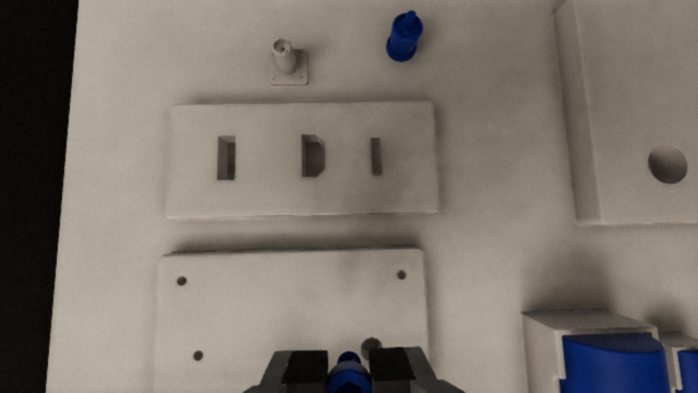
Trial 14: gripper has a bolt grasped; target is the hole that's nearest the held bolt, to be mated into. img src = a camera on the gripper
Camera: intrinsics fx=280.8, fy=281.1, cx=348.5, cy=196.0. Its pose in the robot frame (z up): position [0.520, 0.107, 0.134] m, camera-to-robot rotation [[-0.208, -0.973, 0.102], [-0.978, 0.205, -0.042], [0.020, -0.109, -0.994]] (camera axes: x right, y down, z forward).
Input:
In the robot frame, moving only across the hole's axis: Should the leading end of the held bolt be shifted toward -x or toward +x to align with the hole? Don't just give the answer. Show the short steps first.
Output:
Move to the right ≈ 9.2 mm, along [-0.07, -1.00, 0.00]
Move away from the viewer ≈ 4.0 mm, along [-1.00, 0.07, 0.00]
x: 9.2 × -0.07 + 4.0 × -1.0 = -4.6 mm
=> -x
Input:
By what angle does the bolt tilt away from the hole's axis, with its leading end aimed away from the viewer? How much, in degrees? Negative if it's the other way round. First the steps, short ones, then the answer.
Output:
If it were straight, the bolt would be seen about 25° from end-on
It's seen about 15° from end-on
Its tail end leans 25 - 15 = 10° toward the viewer, so its leading end points away from the viewer
=> +10
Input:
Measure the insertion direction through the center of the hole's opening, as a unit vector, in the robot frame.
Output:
[0.00, 0.00, -1.00]
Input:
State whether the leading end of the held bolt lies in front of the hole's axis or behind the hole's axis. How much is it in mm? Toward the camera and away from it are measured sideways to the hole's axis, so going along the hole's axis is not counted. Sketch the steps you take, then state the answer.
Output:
Leading end at (349, 364), hole at (372, 349)
Gap along the axis ≈ 17.6 mm
Pushed straight in, it lands at (348, 342)
Its miss has a component of 10.4 px toward the viewer
Scale that way ≈ 2.6 px/mm
Offset = 10.4 / 2.6 = 4.0 mm
=> in front, 4.0 mm
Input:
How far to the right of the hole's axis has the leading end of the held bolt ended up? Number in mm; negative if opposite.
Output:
-9.2
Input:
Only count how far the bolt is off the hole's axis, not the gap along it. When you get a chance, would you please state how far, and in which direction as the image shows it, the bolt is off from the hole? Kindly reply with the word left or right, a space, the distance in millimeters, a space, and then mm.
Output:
left 9.2 mm
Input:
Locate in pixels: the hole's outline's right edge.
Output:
(382, 347)
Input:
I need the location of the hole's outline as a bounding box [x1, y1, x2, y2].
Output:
[361, 337, 382, 361]
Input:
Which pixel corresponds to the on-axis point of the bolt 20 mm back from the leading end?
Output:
(349, 386)
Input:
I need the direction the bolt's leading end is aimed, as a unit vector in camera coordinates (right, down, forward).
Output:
[0.00, 0.27, 0.96]
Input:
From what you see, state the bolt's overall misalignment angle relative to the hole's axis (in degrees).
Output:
9°
